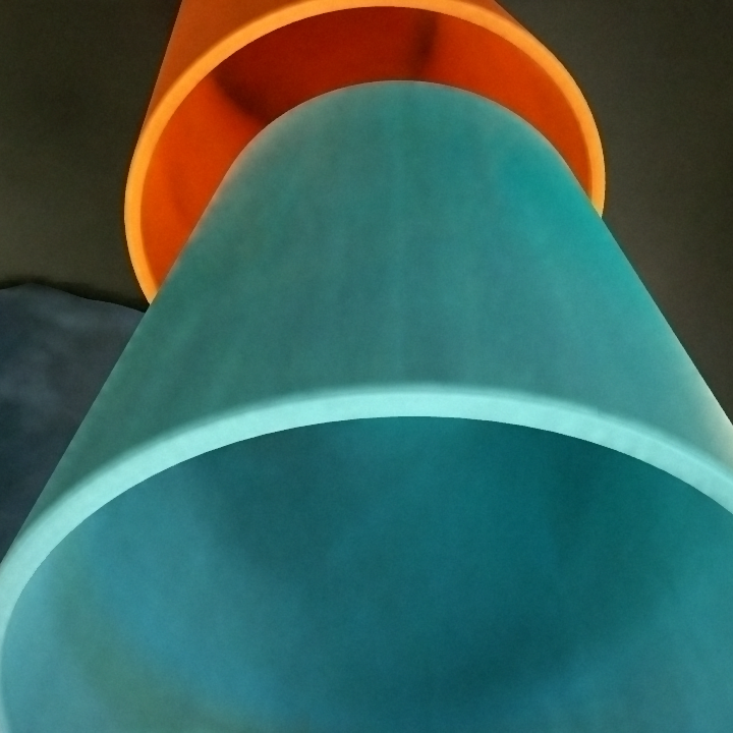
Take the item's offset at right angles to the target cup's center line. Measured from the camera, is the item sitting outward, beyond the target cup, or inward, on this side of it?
Inward
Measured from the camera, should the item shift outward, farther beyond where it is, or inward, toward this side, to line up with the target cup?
Outward
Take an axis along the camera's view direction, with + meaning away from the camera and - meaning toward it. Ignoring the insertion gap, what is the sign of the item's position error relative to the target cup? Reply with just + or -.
-
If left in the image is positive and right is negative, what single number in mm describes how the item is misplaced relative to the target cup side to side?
-2.7 mm
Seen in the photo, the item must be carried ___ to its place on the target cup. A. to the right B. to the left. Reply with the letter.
B
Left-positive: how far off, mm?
-2.7 mm
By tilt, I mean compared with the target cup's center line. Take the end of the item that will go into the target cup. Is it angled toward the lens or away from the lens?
Away from the lens
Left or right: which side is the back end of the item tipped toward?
Left
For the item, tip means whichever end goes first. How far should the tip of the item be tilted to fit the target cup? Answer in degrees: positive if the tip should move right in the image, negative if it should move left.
-8°
